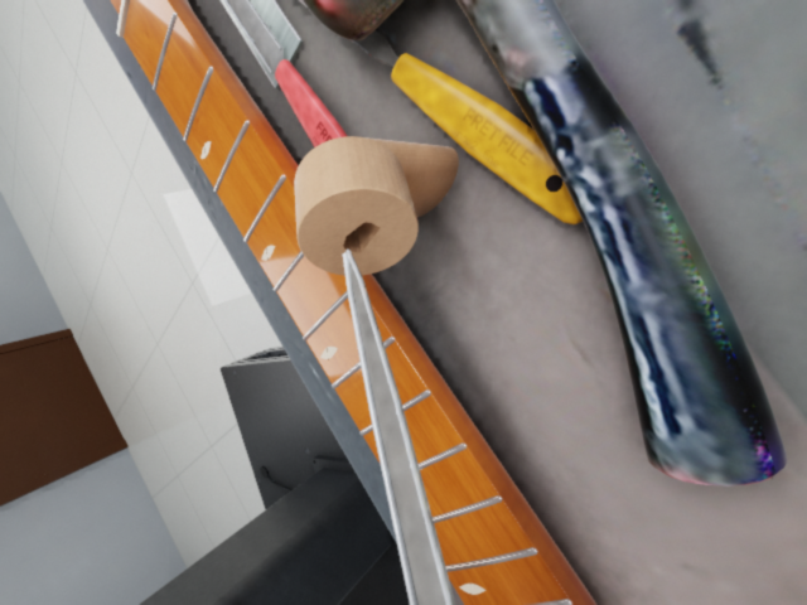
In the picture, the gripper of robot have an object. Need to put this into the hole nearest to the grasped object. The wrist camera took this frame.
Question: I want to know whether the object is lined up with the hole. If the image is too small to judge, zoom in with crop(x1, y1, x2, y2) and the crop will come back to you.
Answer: crop(230, 120, 470, 360)
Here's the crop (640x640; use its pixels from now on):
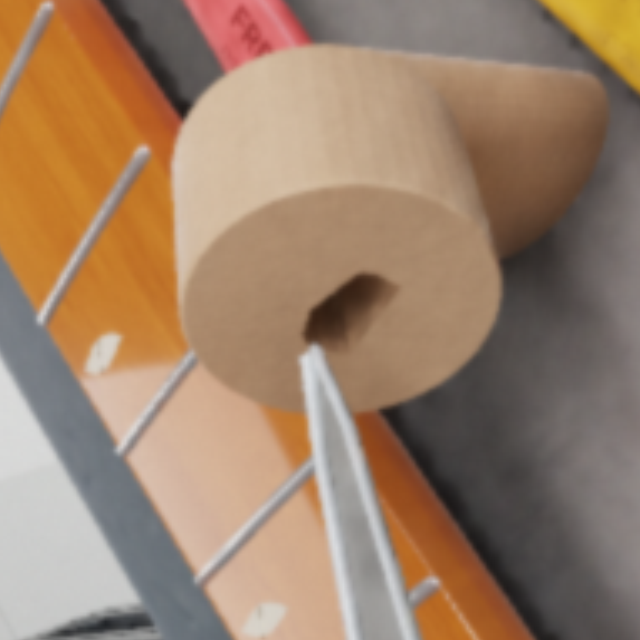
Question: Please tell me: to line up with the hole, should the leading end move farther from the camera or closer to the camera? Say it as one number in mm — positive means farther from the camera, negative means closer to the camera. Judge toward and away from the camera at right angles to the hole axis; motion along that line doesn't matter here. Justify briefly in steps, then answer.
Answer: Leading end at (310, 352), hole at (345, 313)
Gap along the axis ≈ 8.7 mm
Pushed straight in, it lands at (302, 290)
Its miss has a component of 27.8 px closer to the camera
Scale that way ≈ 6.93 px/mm
Offset = 27.8 / 6.93 = 4.0 mm
Final answer: 4.0
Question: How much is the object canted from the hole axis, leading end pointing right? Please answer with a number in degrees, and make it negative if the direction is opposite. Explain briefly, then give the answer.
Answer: Leading end at (310, 352)
20 mm back along its center line: (350, 522)
If it were straight, that would be at (334, 519)
The difference has a component of 15.5 px right
At about 11.38 px/mm, that's 15.5 / 11.38 = 1.4 mm
Its back end leans asin(1.4 / 20) = 4° that way, so its leading end points left
Final answer: -4
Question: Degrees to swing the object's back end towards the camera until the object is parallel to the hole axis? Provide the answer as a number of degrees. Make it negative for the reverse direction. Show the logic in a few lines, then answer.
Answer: If it were straight, the object would be seen about 47° from end-on
It's seen about 50° from end-on
Its back end leans 50 - 47 = 3° farther from the camera, so its leading end points closer to the camera
Final answer: 3
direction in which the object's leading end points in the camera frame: [-0.25, -0.82, 0.52]
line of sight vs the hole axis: 45°
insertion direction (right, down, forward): [-0.18, -0.80, 0.57]
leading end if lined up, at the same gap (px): (355, 373)
